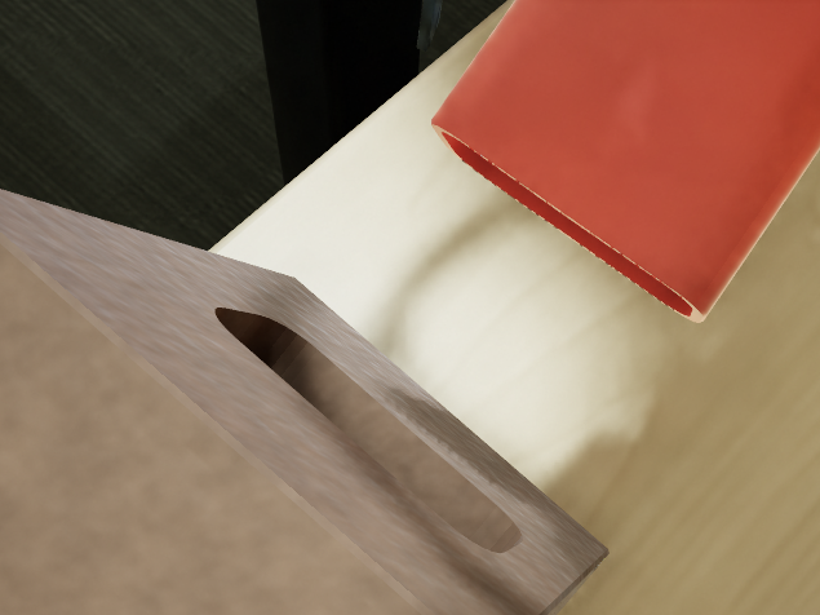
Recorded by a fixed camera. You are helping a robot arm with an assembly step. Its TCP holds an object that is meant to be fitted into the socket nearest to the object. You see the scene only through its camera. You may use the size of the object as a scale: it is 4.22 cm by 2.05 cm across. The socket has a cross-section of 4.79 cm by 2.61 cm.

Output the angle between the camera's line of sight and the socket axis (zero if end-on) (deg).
77°

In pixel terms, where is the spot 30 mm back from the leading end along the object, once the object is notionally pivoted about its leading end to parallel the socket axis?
[719, 42]

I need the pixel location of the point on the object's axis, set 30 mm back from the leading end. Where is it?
[701, 36]

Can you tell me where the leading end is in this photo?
[568, 229]

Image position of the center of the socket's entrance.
[376, 428]

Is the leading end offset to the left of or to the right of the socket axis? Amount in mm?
right, 3.1 mm

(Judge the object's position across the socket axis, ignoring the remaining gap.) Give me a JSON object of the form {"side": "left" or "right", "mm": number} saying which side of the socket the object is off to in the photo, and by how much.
{"side": "right", "mm": 3.1}

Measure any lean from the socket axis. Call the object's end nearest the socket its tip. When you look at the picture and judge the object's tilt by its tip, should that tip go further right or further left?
The tip should go further left.

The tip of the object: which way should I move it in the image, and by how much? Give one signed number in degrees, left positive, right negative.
4°

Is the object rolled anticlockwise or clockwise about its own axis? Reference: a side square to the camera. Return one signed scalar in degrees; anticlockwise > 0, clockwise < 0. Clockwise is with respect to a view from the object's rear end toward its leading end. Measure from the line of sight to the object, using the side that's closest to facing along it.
-9

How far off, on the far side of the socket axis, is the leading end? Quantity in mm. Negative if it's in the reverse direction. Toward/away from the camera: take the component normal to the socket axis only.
2.0

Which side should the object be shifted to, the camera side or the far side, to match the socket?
The camera side, 2.0 mm.

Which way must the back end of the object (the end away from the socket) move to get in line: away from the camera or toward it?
Toward it

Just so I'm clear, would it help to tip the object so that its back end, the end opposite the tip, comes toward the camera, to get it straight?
Yes

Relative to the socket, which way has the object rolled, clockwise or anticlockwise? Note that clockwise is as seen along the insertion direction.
anticlockwise

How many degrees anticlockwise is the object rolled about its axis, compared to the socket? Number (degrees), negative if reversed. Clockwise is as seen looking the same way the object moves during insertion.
4

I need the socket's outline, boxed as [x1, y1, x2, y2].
[193, 301, 532, 560]

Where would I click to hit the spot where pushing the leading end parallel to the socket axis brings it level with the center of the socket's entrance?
[397, 440]

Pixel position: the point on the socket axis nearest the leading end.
[550, 213]
